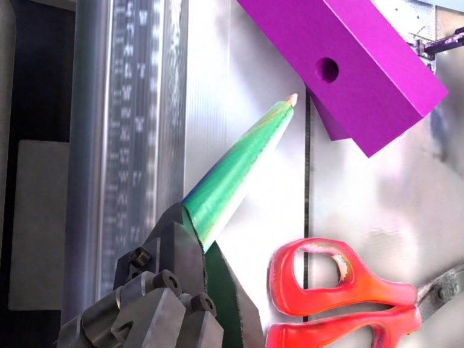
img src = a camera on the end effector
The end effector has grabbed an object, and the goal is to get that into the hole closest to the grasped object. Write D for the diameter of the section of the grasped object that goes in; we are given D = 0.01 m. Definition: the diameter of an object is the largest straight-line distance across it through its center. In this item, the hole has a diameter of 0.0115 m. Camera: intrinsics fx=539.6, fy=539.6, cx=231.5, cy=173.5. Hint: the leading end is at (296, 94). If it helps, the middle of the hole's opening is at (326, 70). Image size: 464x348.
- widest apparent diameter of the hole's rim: 26 px
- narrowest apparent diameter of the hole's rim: 24 px
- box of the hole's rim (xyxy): [314, 57, 338, 83]
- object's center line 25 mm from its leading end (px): (263, 136)
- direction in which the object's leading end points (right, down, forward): [0.55, -0.70, 0.46]
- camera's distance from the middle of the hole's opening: 24.7 cm
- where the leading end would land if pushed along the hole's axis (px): (331, 74)

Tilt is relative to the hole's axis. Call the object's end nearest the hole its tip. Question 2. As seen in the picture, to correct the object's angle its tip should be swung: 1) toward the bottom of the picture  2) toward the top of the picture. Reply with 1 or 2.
1

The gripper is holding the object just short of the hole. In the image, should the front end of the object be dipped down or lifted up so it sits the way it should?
down

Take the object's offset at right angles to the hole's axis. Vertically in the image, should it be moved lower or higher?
Higher

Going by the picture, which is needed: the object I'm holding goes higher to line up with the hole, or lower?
higher

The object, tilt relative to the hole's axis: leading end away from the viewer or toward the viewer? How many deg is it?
17 degrees toward

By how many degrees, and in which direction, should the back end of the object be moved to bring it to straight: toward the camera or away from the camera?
17°, toward the camera

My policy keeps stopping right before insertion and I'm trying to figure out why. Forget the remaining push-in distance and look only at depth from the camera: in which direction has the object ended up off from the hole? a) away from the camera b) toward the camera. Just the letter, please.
b
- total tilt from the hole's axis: 25 degrees
